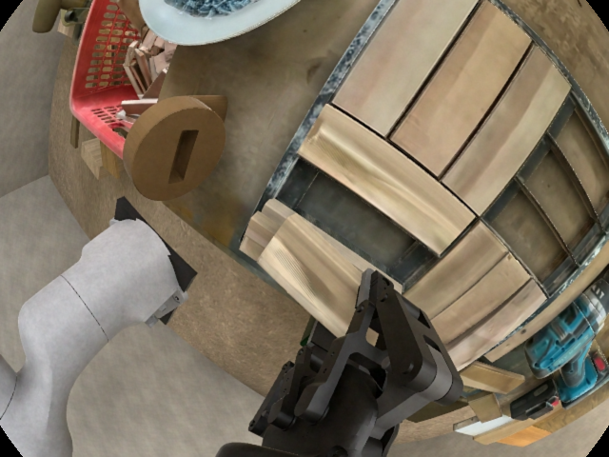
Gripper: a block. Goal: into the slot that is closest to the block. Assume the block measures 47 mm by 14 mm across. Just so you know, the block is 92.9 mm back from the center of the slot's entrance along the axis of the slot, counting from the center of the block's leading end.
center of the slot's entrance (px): [182, 157]
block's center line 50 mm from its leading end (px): [326, 286]
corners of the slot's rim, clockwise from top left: [182, 130], [199, 129], [183, 181], [167, 184]
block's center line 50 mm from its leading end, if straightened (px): [326, 287]
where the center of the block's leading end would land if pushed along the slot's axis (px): [203, 165]
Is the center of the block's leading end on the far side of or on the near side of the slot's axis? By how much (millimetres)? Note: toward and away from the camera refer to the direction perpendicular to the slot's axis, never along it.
far side, 25.4 mm
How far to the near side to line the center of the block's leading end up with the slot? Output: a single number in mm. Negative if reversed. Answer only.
25.4
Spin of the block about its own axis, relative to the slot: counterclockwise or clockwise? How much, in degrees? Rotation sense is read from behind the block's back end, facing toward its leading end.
clockwise, 4°
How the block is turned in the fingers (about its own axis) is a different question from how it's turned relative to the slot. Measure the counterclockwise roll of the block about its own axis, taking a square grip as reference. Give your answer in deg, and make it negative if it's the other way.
-2
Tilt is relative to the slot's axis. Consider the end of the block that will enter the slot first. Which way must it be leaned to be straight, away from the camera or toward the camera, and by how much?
Away from the camera, 4°
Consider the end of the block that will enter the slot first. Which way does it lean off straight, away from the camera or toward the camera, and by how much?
Toward the camera, 4°
